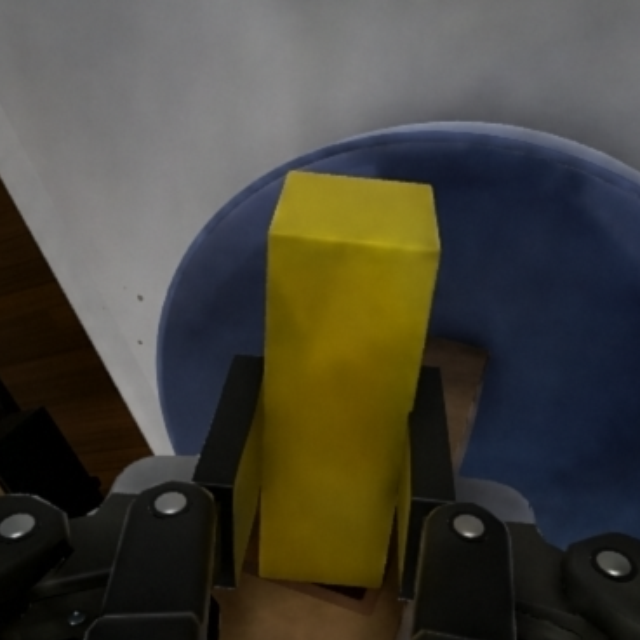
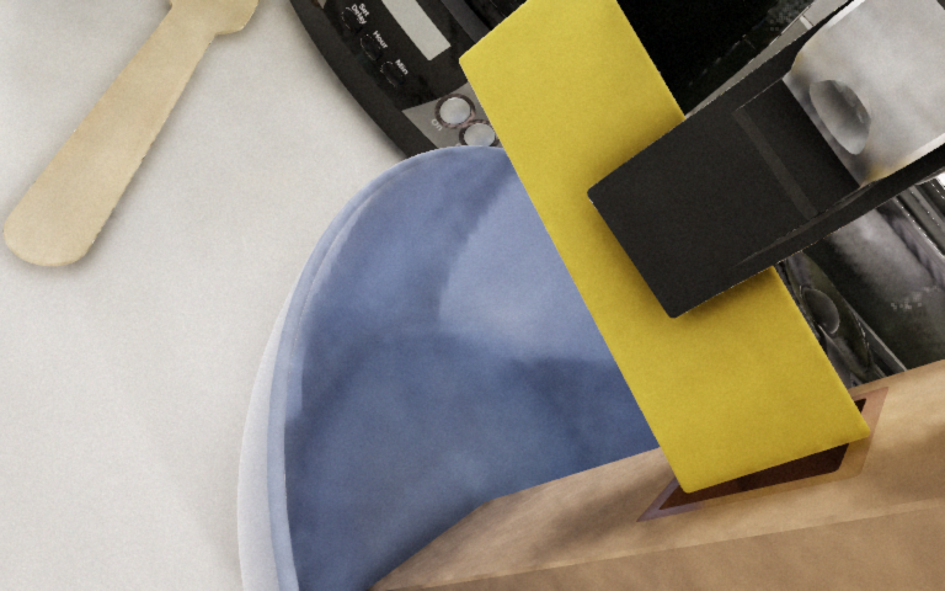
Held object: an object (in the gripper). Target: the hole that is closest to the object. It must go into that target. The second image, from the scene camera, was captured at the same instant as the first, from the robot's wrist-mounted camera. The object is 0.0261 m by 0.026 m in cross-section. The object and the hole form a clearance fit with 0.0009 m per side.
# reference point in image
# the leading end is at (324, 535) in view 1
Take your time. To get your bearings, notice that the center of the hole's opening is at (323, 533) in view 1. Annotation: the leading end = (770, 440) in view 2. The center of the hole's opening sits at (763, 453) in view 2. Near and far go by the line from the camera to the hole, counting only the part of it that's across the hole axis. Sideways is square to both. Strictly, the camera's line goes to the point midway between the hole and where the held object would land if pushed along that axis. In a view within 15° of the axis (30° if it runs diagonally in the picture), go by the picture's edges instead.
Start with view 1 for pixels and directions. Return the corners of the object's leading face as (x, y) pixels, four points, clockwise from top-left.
(274, 488), (381, 498), (381, 590), (258, 578)

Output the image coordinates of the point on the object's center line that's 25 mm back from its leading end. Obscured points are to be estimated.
(332, 454)

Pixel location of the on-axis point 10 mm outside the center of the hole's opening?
(327, 502)

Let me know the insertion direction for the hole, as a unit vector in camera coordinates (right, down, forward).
[-0.09, 0.85, 0.52]

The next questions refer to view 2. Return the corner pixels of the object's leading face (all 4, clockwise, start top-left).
(699, 443), (844, 391), (874, 436), (684, 496)

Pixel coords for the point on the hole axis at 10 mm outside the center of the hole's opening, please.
(730, 397)

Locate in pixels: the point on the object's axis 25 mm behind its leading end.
(693, 302)

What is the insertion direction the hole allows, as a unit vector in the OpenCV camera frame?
[0.46, 0.87, -0.17]

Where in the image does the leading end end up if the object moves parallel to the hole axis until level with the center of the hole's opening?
(775, 448)

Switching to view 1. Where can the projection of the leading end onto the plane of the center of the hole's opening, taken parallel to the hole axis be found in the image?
(323, 540)

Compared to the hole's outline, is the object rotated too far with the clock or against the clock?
against

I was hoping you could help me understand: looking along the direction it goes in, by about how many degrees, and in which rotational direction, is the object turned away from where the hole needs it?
17° counterclockwise

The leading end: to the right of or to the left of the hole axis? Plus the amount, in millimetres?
0.2 mm right

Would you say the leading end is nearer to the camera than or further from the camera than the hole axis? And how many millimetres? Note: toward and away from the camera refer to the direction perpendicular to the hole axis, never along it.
1.9 mm nearer

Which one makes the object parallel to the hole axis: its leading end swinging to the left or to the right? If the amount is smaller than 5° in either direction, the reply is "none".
none

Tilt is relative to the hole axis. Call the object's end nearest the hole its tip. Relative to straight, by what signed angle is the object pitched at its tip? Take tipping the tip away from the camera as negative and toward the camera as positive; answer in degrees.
-2°

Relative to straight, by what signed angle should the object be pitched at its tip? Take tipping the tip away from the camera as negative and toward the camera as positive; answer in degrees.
+2°

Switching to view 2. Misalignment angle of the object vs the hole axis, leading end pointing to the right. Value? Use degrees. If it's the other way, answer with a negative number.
-2

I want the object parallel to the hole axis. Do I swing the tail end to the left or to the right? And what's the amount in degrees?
2° left
